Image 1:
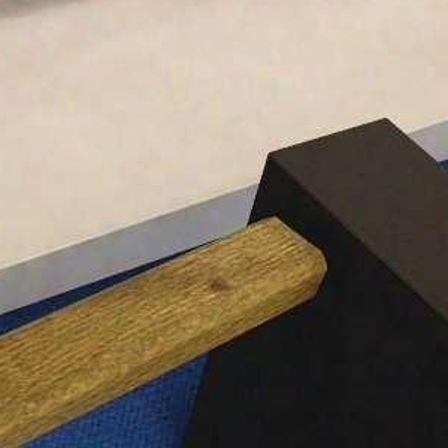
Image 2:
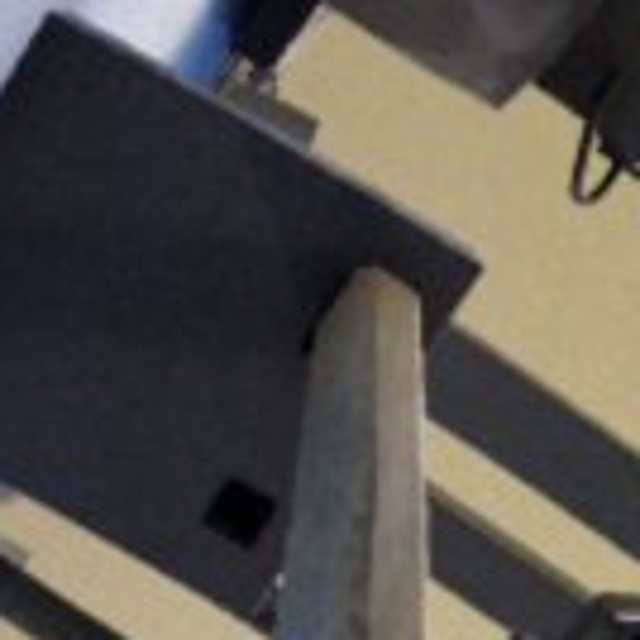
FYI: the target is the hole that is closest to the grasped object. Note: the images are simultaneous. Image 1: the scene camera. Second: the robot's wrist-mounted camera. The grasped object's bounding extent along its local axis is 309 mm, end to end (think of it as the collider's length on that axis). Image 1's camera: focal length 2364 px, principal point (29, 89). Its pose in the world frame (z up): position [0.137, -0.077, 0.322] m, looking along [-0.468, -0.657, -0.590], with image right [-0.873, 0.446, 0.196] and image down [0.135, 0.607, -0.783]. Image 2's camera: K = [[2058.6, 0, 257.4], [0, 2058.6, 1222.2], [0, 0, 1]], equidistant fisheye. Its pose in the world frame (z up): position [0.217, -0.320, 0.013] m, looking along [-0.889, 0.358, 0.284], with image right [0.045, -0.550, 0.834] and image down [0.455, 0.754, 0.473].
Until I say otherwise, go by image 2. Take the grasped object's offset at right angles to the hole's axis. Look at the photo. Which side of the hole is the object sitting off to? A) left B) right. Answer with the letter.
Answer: B
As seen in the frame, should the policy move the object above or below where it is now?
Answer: Below
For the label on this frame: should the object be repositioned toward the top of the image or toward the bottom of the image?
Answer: Bottom
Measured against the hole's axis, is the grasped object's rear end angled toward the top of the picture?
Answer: no
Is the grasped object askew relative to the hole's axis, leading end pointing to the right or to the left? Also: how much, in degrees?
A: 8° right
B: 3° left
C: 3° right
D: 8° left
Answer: C
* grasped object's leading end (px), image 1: (291, 256)
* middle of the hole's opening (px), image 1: (319, 261)
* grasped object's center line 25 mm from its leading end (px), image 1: (204, 298)
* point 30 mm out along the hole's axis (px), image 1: (195, 303)
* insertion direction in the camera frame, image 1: [0.81, -0.21, 0.55]
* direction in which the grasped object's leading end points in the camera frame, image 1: [0.70, -0.26, 0.66]
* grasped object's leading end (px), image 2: (368, 319)
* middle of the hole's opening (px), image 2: (356, 334)
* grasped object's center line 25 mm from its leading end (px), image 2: (364, 369)
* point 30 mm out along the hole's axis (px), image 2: (360, 364)
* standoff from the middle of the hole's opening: 4.0 mm
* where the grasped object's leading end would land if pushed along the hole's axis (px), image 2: (367, 316)
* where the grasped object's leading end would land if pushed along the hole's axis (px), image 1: (307, 250)
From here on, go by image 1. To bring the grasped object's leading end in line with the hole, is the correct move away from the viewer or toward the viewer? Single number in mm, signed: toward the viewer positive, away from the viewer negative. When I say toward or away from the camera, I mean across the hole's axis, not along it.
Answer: 2.3
